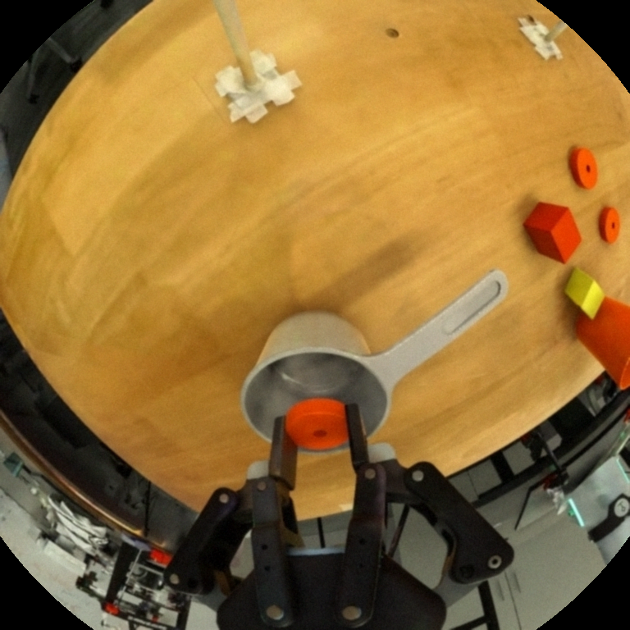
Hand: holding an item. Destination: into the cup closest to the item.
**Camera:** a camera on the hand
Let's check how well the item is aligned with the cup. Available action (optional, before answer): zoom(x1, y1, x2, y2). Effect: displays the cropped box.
zoom(170, 290, 420, 540)
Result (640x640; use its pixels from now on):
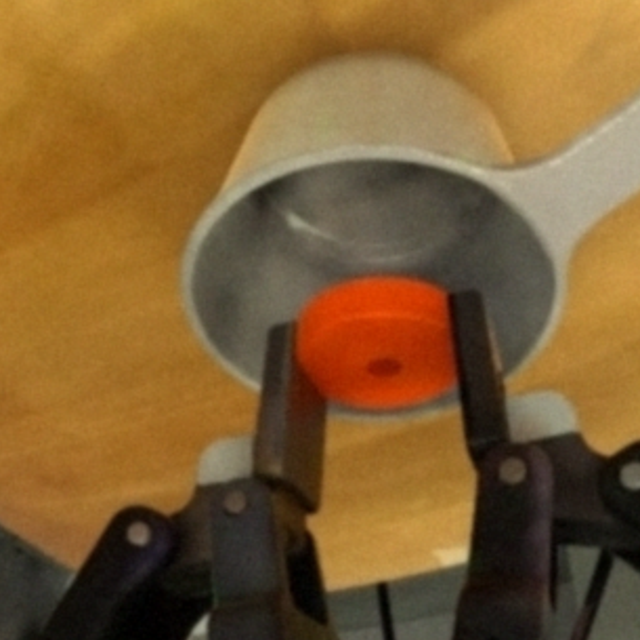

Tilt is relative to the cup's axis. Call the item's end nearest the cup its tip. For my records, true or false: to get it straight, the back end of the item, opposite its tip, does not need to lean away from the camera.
True

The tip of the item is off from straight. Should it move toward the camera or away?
away

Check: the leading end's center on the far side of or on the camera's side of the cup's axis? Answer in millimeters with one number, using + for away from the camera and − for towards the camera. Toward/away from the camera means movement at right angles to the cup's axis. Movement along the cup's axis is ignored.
1.1

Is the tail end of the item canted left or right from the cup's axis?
Right

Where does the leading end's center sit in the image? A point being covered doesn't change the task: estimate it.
[381, 329]

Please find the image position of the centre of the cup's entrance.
[373, 312]

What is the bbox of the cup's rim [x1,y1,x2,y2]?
[192, 160, 556, 416]

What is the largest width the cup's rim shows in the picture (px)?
364 px

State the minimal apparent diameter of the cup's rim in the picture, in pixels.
256 px

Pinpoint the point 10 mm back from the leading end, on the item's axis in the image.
[383, 367]

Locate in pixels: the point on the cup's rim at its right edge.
[553, 306]

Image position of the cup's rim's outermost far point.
[373, 416]

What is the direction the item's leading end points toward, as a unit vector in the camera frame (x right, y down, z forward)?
[-0.02, -0.53, 0.85]

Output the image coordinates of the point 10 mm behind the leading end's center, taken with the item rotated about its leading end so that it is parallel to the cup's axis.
[381, 364]

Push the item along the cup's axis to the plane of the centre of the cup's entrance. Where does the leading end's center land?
[381, 315]
